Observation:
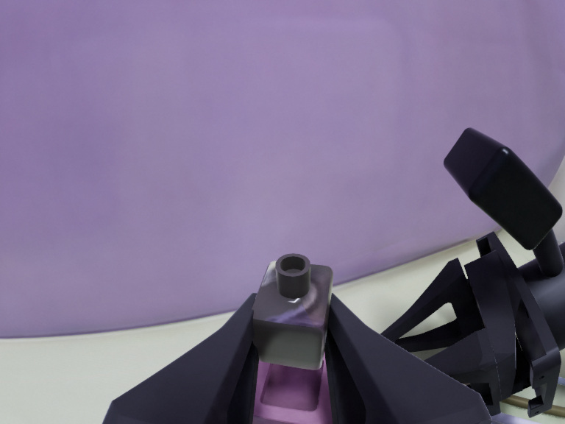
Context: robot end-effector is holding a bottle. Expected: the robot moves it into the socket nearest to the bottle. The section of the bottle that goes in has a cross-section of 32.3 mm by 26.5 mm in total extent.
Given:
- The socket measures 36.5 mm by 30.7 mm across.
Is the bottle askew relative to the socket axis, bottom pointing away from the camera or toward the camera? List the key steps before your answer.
Bottom at (295, 336)
30 mm back along its center line: (296, 289)
If it were straight, that would be at (297, 285)
The difference has a component of 4.3 px toward the camera
At about 1.85 px/mm, that's 4.3 / 1.85 = 2.3 mm
Its tail end leans asin(2.3 / 30) = 4° that way, so its bottom points away from the camera
Answer: Away
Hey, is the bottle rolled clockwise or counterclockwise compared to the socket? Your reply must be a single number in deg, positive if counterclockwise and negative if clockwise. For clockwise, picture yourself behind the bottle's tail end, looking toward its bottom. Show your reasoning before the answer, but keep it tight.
Across its bottom, its midline runs from (265, 331) to (325, 340)
Matched to the socket, that would run from (265, 332) to (325, 340)
So it's rolled about 1° clockwise
Answer: -1
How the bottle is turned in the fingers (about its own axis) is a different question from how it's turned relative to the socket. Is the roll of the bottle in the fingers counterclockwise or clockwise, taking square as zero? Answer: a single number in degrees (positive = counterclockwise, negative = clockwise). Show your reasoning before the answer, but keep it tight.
Across its bottom, its midline runs from (265, 331) to (325, 340)
Square in the fingers, that would run from (264, 336) to (325, 335)
So it's rolled about 12° clockwise
Answer: -12
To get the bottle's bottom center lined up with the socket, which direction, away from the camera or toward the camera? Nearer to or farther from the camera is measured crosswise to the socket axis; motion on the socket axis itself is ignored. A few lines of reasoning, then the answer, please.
Bottom at (295, 336), socket at (293, 380)
Gap along the axis ≈ 46.5 mm
Pushed straight in, it lands at (293, 386)
Its miss has a component of 6.2 px toward the camera
Scale that way ≈ 1.51 px/mm
Offset = 6.2 / 1.51 = 4.1 mm
Answer: Away
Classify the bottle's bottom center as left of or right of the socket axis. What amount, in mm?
Left, 0.1 mm
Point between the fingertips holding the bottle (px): (292, 304)
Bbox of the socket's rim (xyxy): [258, 351, 324, 412]
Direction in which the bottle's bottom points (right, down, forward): [0.01, 0.86, 0.52]
